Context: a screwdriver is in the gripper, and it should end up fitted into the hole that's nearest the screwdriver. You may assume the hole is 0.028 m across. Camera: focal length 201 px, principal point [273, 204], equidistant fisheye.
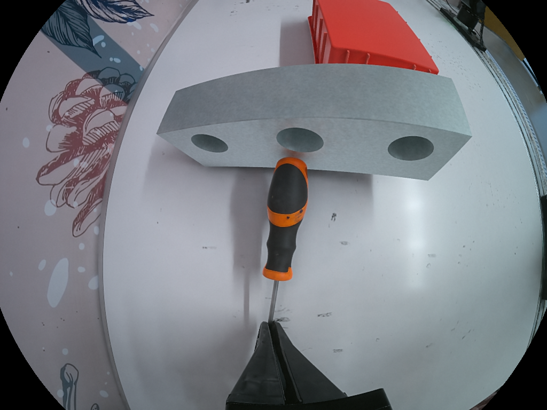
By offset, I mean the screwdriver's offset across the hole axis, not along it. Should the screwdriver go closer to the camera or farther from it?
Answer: Closer
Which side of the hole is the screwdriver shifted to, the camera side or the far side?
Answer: The far side, 22.0 mm.
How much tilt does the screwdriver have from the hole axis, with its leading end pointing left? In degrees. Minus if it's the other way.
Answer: +1
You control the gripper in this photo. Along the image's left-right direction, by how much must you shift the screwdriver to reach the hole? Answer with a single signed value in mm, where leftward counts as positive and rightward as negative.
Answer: -2.8 mm
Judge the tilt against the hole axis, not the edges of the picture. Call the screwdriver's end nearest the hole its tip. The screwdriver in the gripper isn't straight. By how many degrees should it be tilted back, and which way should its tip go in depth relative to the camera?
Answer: 8°, tip away from the camera
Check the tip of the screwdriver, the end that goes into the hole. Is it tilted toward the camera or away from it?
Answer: Toward the camera
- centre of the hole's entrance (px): [299, 141]
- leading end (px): [292, 158]
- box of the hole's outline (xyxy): [276, 127, 323, 152]
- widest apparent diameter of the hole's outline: 47 px
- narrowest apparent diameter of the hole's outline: 24 px
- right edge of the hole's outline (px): [323, 145]
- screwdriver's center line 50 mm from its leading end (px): [283, 232]
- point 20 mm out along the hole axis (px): [295, 172]
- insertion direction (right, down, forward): [0.17, -0.97, 0.19]
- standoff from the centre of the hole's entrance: 1.6 mm
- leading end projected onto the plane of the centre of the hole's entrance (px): [293, 156]
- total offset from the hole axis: 22.2 mm
